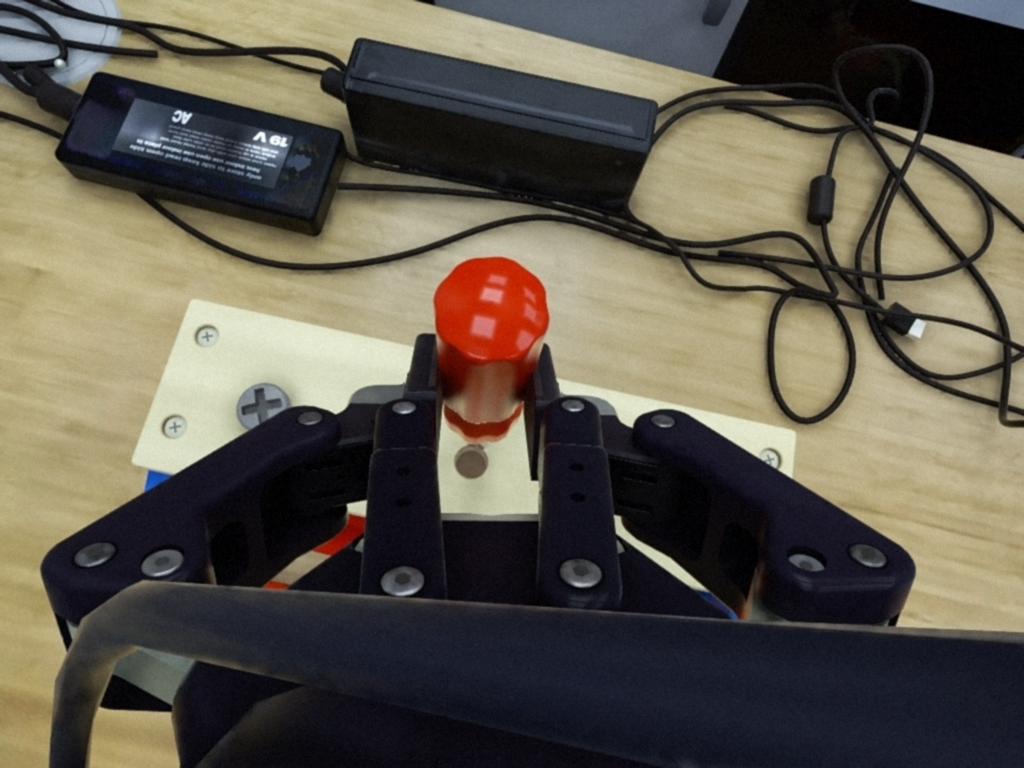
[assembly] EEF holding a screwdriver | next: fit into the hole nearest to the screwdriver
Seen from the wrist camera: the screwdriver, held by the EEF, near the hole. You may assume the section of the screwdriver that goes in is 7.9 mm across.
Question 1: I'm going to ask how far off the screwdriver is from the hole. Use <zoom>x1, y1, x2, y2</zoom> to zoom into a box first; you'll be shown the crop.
<zoom>430, 380, 550, 500</zoom>
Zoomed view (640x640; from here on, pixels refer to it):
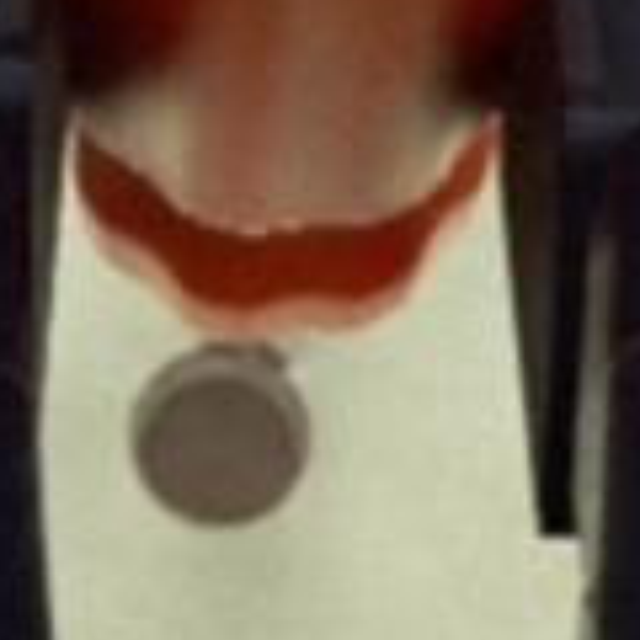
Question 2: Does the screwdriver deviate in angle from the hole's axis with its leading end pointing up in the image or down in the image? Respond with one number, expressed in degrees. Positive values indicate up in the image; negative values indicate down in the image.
-1
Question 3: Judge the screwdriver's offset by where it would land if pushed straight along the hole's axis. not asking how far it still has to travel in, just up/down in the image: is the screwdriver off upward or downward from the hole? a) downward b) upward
b
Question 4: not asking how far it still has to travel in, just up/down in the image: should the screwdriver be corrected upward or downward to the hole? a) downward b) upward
a
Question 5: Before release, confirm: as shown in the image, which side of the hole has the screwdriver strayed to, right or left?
Right
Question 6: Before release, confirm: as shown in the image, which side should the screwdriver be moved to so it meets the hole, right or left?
Left
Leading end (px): (256, 333)
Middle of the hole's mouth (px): (219, 436)
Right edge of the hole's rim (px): (304, 437)
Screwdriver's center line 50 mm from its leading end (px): (274, 149)
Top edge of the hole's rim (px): (220, 353)
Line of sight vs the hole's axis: 10 degrees
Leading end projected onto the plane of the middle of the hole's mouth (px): (255, 339)
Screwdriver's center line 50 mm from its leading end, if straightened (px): (274, 164)
